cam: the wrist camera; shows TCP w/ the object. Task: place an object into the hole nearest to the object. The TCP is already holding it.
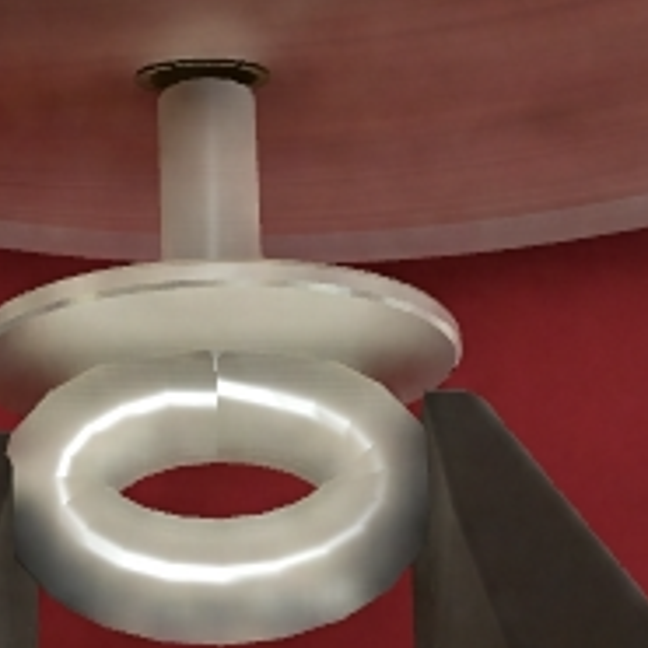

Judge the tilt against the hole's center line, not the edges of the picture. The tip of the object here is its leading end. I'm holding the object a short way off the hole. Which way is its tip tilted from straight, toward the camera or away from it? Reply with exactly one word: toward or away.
away

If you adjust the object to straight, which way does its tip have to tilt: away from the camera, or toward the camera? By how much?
Toward the camera, 13 degrees

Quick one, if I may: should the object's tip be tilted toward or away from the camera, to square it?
Toward
